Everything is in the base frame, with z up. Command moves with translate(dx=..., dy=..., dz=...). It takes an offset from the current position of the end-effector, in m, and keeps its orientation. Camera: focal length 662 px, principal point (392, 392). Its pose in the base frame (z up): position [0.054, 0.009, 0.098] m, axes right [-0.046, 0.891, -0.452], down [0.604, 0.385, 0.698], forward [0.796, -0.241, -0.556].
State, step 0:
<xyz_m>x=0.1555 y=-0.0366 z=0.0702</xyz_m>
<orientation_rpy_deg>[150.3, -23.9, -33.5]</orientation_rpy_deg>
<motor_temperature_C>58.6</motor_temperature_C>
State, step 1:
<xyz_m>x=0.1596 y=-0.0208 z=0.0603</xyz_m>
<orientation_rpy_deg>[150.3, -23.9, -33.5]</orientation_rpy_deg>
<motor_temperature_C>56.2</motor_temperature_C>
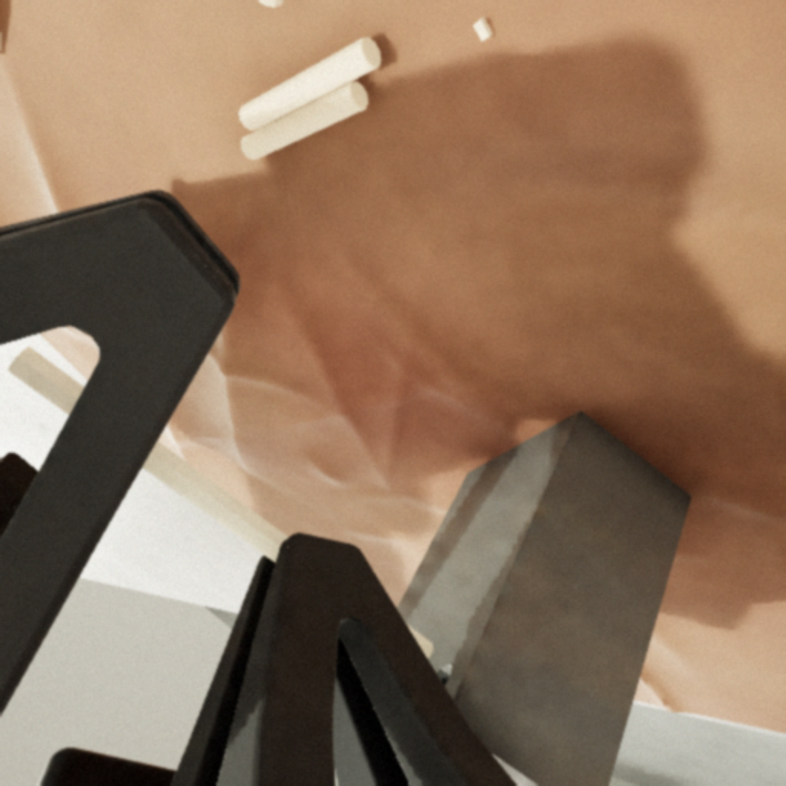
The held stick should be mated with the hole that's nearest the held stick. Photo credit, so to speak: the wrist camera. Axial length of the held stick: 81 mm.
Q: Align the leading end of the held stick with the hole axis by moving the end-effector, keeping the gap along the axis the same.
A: translate(dx=0.0009, dy=-0.0004, dz=0.0019)
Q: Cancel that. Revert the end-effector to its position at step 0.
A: translate(dx=-0.0041, dy=-0.0158, dz=0.0099)
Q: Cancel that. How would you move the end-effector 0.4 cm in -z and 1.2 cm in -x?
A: translate(dx=-0.0120, dy=0.0000, dz=-0.0040)
